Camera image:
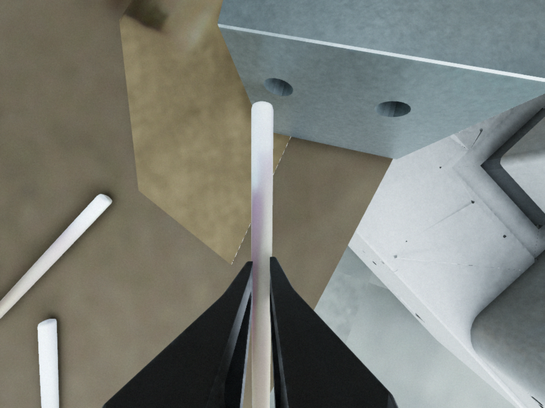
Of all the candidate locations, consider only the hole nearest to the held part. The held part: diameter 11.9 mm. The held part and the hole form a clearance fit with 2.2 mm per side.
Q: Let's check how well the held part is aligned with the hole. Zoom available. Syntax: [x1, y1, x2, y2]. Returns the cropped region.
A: [190, 70, 320, 200]
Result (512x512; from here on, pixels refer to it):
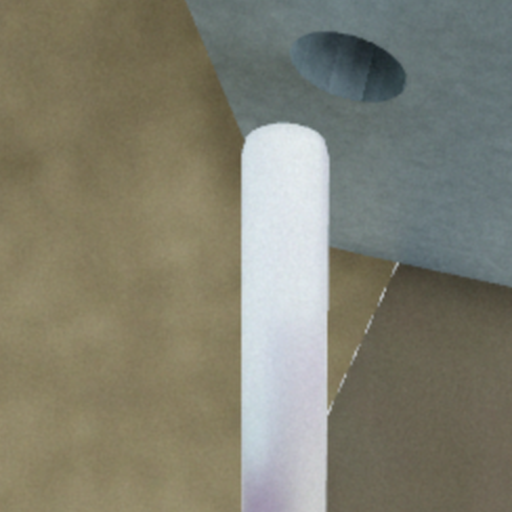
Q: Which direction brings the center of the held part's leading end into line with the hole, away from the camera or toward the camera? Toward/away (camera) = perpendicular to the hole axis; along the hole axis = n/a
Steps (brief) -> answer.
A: Leading end at (285, 138), hole at (348, 69)
Gap along the axis ≈ 10.4 mm
Pushed straight in, it lands at (303, 65)
Its miss has a component of 10.5 px away from the camera
Scale that way ≈ 3.75 px/mm
Offset = 10.5 / 3.75 = 2.8 mm
Answer: Toward
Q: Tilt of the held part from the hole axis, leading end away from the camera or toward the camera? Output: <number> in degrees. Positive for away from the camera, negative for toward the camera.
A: 5
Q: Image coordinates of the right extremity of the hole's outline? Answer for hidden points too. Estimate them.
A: (405, 87)
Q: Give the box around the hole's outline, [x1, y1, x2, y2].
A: [289, 31, 406, 102]
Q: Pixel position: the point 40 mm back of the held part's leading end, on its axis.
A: (284, 425)
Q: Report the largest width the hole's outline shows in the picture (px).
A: 122 px
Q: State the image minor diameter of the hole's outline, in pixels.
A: 62 px
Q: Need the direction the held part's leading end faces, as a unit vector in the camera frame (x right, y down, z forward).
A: [0.00, -1.00, 0.04]
